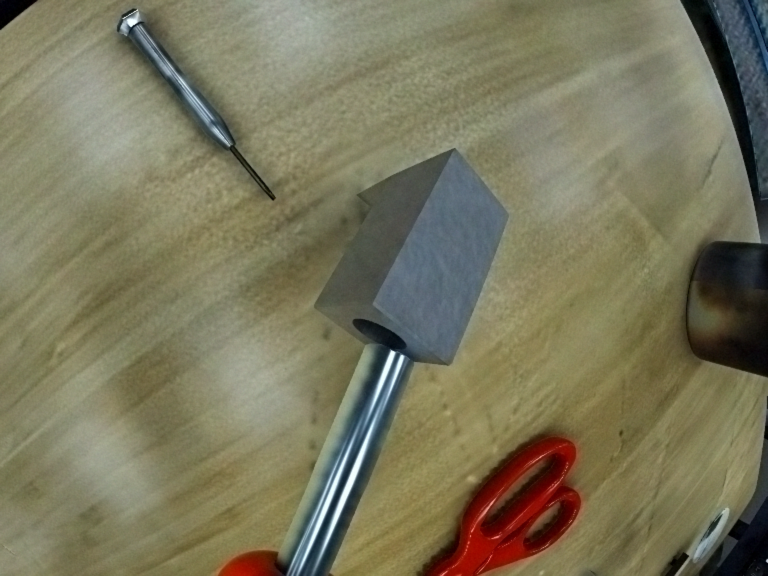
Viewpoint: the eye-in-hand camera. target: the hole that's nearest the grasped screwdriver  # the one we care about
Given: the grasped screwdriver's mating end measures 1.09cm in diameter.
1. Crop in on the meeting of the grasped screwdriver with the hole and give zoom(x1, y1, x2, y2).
zoom(280, 240, 530, 490)
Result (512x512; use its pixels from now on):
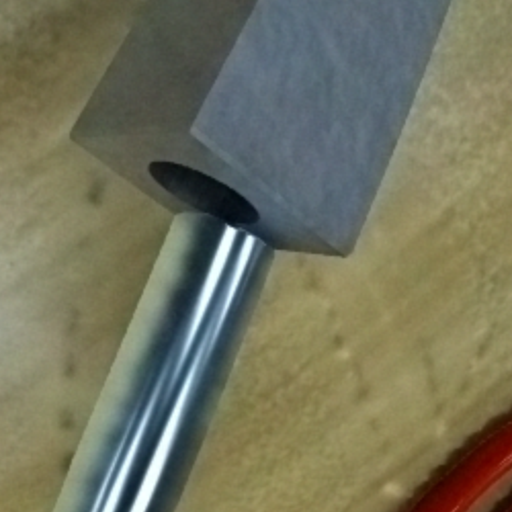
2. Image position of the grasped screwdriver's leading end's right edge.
x=276, y=253
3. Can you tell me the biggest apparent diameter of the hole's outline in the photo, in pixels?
123 px
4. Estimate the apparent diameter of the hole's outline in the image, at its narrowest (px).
35 px
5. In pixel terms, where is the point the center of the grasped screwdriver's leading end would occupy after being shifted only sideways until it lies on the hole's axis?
x=199, y=201
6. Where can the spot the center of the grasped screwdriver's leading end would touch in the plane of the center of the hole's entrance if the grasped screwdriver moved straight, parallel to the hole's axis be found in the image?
x=230, y=225
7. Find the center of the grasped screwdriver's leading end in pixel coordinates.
x=226, y=233
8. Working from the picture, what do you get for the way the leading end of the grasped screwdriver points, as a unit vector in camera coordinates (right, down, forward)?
[0.37, -0.85, 0.38]
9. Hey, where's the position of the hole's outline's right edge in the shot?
x=259, y=221
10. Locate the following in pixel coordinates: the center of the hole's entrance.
x=203, y=193
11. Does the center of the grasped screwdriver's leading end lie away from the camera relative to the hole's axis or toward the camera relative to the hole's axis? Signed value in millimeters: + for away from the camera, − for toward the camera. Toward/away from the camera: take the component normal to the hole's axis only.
+5.9
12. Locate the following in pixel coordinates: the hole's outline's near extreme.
x=210, y=176
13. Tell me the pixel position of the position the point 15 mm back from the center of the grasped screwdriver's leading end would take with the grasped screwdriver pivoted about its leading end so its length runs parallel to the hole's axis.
x=159, y=367
